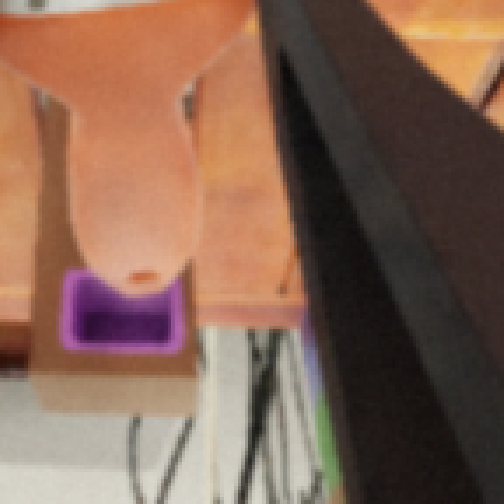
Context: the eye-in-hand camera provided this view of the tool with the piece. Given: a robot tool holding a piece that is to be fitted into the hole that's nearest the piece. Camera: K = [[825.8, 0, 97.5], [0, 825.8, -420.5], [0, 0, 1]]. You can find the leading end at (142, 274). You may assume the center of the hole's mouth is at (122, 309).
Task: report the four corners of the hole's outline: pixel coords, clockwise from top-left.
(74, 276), (169, 278), (172, 344), (72, 342)
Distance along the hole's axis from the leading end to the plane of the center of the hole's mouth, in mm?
Hard to tell from nearly end-on: roughly 17 to 42 mm. A look from the side would help.
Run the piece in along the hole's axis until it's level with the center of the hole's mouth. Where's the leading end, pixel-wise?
(145, 308)
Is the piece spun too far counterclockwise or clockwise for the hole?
Counterclockwise
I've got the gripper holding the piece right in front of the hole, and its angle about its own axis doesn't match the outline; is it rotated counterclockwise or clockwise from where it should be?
It's rotated 7° counterclockwise from where it should be.
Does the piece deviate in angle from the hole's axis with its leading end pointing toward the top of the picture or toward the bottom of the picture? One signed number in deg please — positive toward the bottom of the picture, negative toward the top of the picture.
0
